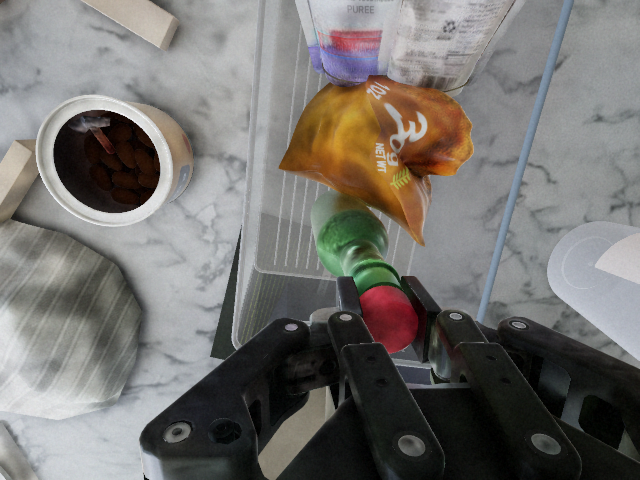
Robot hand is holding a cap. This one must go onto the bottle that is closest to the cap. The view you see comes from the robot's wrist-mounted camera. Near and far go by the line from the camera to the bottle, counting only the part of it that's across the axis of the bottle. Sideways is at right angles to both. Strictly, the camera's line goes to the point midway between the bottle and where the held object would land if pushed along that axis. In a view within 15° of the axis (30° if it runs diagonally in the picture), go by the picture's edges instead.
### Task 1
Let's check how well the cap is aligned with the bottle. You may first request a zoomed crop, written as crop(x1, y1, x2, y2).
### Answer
crop(330, 270, 430, 370)
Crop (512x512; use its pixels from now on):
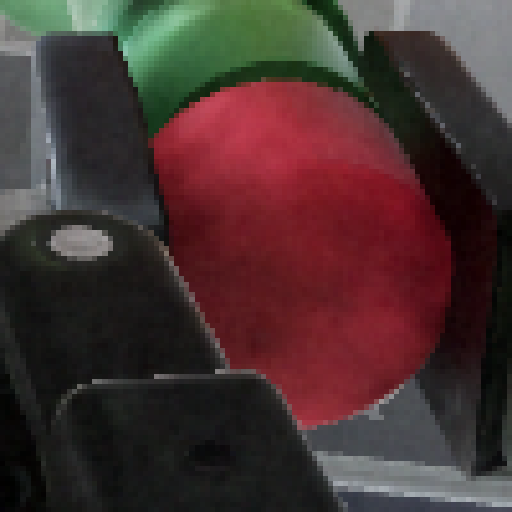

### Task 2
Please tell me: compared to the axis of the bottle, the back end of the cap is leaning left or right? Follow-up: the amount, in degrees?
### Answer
2 degrees left

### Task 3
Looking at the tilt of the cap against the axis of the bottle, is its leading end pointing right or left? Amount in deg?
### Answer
2 degrees right

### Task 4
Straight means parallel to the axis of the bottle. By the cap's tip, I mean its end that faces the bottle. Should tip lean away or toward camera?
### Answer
away

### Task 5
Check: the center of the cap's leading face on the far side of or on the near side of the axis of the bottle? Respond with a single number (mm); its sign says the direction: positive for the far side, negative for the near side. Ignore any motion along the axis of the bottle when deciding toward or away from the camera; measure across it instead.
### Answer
1

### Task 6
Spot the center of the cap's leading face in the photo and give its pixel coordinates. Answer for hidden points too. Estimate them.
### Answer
(265, 208)

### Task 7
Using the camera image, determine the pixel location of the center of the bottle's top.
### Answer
(271, 177)

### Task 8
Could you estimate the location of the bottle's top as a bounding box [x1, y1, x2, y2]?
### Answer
[145, 60, 396, 290]

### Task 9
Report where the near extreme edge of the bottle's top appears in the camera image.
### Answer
(219, 73)

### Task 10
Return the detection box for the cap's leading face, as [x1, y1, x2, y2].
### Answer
[120, 78, 409, 331]

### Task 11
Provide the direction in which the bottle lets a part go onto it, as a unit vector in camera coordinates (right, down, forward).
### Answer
[-0.07, -0.28, 0.96]

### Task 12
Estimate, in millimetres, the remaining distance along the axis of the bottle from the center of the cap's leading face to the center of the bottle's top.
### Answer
3 mm

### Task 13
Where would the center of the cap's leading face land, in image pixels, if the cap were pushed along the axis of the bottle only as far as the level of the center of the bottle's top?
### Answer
(256, 190)

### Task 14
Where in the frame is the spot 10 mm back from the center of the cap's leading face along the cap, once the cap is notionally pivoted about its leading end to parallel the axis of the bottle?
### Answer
(294, 268)

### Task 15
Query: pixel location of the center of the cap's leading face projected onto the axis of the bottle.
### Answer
(280, 195)

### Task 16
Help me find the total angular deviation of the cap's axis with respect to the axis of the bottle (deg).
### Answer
4
